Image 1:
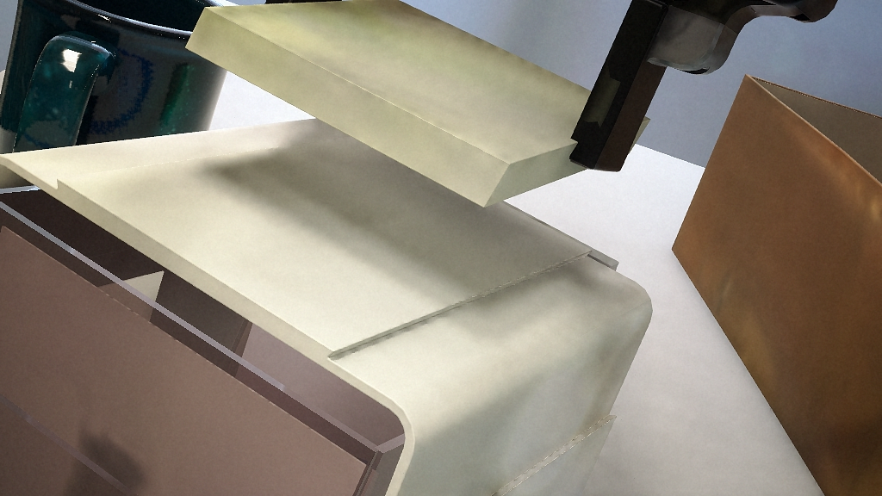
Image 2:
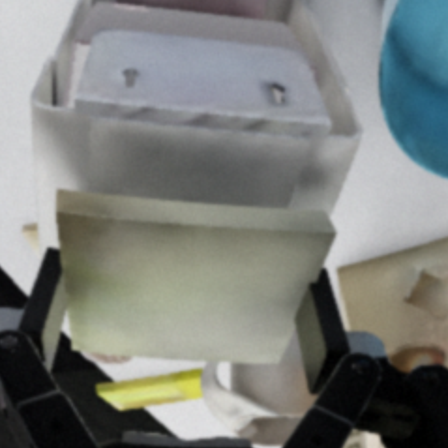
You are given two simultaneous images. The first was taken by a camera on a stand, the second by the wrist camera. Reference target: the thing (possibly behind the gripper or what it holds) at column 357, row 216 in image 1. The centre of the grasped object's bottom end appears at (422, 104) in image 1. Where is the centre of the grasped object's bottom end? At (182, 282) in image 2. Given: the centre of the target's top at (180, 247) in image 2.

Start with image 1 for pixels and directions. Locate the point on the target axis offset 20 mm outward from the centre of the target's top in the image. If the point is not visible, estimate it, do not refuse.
(384, 136)
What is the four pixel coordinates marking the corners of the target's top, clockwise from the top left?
(53, 175), (371, 129), (595, 249), (334, 352)
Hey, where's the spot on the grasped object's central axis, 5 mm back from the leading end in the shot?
(428, 84)
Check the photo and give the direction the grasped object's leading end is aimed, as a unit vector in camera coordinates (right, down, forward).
[-0.31, 0.87, 0.37]
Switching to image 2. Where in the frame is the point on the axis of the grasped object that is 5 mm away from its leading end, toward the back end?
(182, 294)
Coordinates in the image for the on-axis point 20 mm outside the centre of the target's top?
(179, 289)
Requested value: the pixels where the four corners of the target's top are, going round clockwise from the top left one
(87, 118), (312, 140), (243, 329), (84, 317)
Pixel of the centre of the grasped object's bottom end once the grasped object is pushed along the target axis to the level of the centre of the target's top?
(183, 224)
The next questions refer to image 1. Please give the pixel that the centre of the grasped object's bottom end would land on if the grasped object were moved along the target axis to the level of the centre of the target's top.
(386, 208)
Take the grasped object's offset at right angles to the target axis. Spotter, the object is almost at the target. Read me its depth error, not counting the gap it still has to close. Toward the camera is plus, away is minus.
-12 mm
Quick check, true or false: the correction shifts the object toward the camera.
True
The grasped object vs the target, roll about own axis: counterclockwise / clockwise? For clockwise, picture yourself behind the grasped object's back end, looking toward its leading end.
counterclockwise
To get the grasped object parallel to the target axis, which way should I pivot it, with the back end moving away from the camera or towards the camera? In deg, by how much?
away, 1°
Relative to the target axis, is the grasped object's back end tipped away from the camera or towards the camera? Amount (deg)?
towards, 1°
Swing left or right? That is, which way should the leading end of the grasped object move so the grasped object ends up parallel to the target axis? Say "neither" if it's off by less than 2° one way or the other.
neither
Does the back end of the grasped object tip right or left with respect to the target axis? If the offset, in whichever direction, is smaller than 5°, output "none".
none
